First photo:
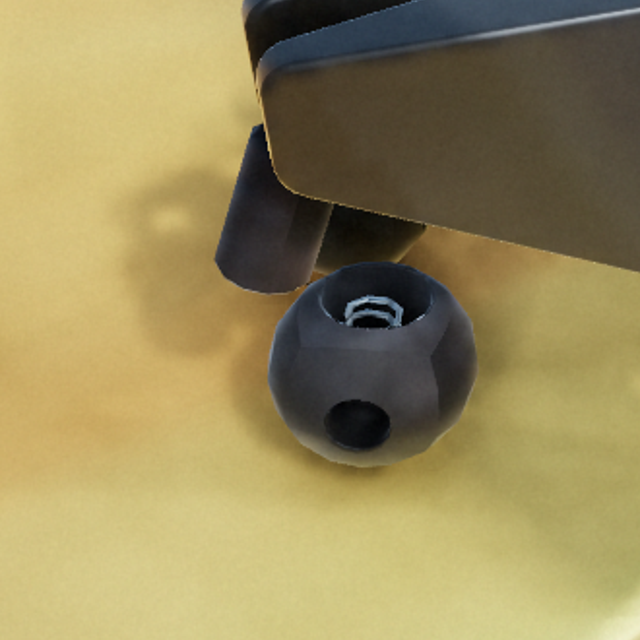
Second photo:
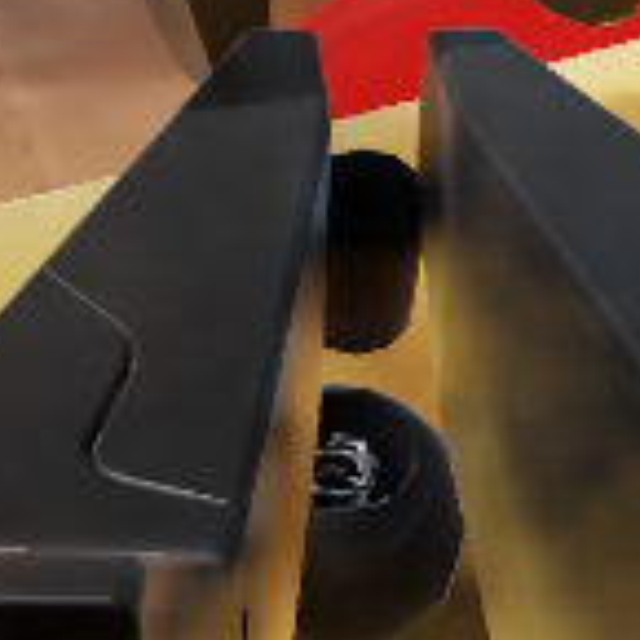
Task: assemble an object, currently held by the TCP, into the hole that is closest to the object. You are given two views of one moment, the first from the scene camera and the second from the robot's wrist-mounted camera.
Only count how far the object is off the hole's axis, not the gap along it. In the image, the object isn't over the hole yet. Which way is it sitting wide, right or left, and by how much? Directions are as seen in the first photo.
Left, 9 mm
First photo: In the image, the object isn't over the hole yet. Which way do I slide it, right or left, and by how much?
Right, 9 mm
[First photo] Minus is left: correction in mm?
9 mm
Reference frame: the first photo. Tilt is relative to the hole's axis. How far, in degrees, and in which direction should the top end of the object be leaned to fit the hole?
14° to the left
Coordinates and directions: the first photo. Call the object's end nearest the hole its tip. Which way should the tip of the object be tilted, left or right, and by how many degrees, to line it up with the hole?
Right, 14 degrees
